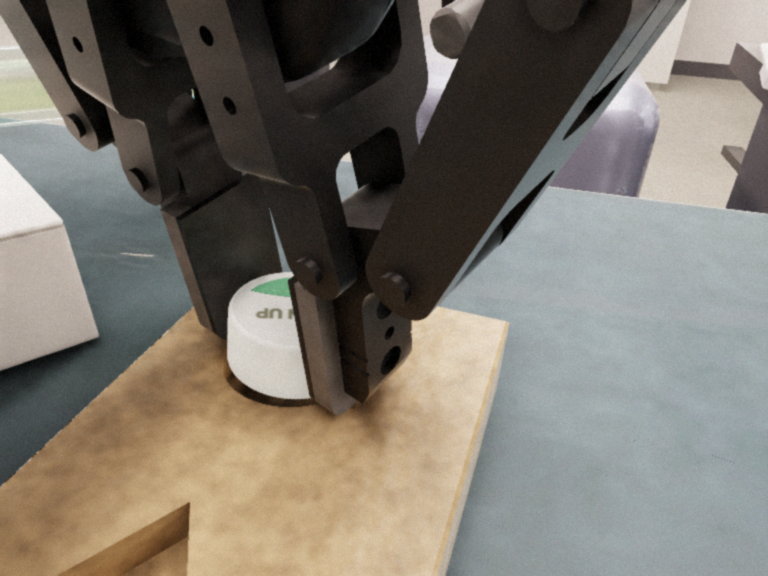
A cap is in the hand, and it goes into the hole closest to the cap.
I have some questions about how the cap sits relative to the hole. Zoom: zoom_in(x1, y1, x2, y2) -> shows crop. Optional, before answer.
zoom_in(140, 250, 400, 510)
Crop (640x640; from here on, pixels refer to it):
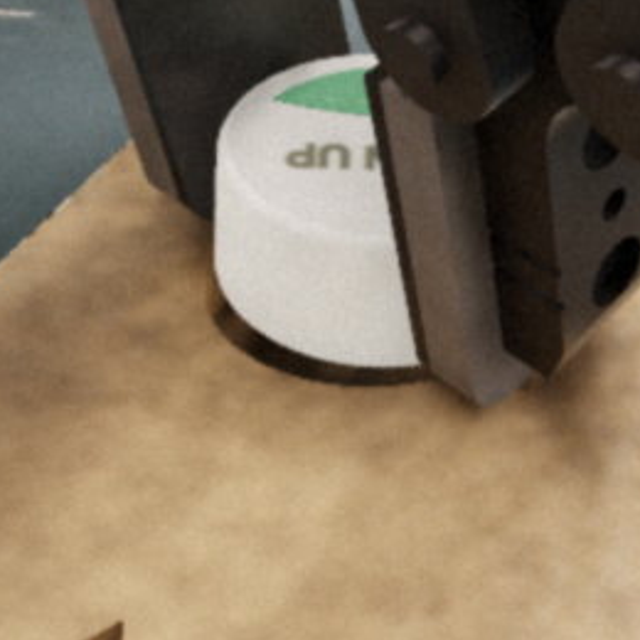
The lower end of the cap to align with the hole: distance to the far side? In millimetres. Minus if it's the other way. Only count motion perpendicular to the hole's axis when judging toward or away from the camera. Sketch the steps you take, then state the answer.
Bottom at [381, 256], hole at [379, 268]
Gap along the axis ≈ 1.0 mm
Pushed straight in, it lands at [381, 265]
Its miss has a component of 3.8 px to the far side
Scale that way ≈ 6.43 px/mm
Offset = 3.8 / 6.43 = 0.6 mm
So: -0.6
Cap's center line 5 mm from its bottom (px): [383, 215]
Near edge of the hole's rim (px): [381, 386]
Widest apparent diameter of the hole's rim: 351 px
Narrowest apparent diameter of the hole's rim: 214 px
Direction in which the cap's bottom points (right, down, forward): [-0.12, 0.83, 0.54]
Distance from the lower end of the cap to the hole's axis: 0.6 mm
